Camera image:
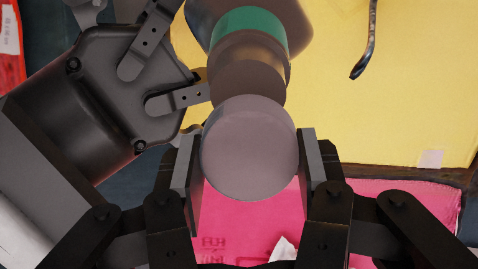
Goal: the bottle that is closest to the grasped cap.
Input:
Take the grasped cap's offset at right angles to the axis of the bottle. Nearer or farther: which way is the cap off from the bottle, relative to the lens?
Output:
Farther
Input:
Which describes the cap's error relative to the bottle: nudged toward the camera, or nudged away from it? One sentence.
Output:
It's nudged away from the camera.
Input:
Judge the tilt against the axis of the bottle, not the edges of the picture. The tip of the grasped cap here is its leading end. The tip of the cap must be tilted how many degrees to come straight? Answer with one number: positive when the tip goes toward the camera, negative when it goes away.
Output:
+10.2°
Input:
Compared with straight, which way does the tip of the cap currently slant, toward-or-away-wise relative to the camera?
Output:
Away from the camera
